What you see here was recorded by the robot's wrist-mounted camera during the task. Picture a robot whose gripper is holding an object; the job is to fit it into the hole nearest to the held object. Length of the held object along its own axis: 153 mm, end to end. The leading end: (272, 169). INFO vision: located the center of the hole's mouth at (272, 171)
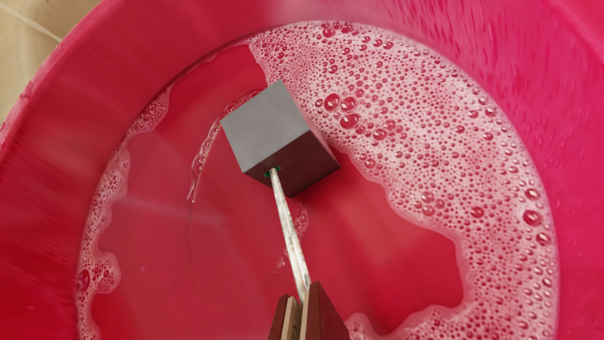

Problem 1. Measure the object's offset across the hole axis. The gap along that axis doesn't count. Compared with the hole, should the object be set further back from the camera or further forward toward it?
Further back

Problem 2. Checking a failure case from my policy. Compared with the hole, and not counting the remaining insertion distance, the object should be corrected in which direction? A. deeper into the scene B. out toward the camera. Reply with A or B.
A

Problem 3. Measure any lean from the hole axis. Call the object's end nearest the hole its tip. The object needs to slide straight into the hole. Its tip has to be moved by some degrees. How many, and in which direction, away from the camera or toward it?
9 degrees, toward the camera.

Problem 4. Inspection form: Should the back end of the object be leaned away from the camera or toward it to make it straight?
The back end should be leaned 9° away from the camera.

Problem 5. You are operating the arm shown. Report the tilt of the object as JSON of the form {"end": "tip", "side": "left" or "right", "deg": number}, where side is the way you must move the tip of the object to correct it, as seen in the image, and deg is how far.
{"end": "tip", "side": "left", "deg": 8}

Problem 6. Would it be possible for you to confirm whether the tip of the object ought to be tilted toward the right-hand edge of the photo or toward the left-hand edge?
It ought to be tilted toward the left-hand edge.
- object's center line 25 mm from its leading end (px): (285, 216)
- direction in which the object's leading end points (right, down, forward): [-0.27, -0.78, 0.56]
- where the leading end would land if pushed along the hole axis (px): (270, 165)
